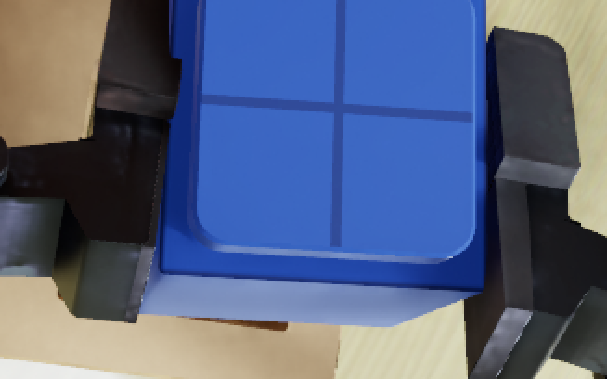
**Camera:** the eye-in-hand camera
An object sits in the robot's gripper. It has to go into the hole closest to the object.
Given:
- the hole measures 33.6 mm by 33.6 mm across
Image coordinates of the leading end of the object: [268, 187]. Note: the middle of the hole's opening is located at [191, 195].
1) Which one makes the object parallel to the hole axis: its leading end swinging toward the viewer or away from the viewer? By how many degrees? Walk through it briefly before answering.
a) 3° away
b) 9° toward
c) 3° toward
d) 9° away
Leading end at [268, 187]
30 mm back along its center line: [313, 136]
If it were straight, that would be at [362, 182]
The difference has a component of 43.9 px toward the viewer
At about 9.21 px/mm, that's 43.9 / 9.21 = 4.8 mm
Its back end leans asin(4.8 / 30) = 9° that way, so its leading end points away from the viewer
Answer: b

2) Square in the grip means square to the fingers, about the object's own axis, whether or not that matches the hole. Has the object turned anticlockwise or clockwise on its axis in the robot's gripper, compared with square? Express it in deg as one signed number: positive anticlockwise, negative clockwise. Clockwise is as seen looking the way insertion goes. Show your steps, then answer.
Across its leading end, its midline runs from [136, 179] to [397, 195]
Square in the fingers, that would run from [137, 165] to [396, 209]
So it's rolled about 6° anticlockwise
Answer: 6

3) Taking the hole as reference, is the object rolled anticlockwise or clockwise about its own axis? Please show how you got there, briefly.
Across its leading end, its midline runs from [136, 179] to [397, 195]
Matched to the hole, that would run from [137, 169] to [396, 205]
So it's rolled about 4° anticlockwise
Answer: Anticlockwise
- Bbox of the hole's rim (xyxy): [55, 57, 319, 332]
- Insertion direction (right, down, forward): [-0.29, 0.11, 0.95]
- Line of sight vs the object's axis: 13°
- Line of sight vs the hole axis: 16°
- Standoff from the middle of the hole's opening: 33.6 mm
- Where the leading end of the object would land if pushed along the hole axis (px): [191, 191]
